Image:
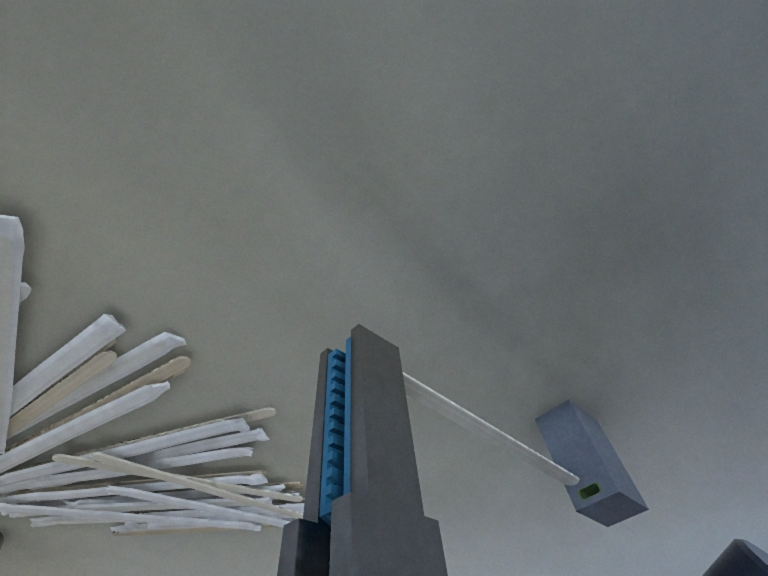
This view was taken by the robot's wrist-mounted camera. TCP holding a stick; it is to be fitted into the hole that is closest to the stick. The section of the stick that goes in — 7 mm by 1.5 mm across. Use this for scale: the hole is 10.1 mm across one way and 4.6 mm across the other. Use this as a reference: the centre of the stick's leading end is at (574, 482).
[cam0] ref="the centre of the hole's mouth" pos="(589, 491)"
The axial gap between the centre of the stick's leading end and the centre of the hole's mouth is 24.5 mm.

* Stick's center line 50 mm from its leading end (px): (515, 447)
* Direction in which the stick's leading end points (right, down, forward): [0.71, 0.51, 0.48]
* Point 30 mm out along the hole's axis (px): (559, 474)
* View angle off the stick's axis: 29°
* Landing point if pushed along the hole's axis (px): (598, 496)
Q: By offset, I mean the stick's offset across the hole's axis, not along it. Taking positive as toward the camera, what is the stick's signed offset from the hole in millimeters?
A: +5.0 mm
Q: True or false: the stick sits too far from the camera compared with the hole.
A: False
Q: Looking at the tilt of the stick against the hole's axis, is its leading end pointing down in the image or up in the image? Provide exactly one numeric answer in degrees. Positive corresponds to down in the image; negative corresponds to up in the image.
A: 1
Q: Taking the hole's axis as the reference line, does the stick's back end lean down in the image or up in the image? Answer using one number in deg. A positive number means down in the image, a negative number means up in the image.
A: -1
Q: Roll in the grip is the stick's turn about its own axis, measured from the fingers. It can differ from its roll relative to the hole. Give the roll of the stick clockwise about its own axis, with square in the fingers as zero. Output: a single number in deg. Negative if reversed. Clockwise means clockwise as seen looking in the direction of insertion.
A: -1
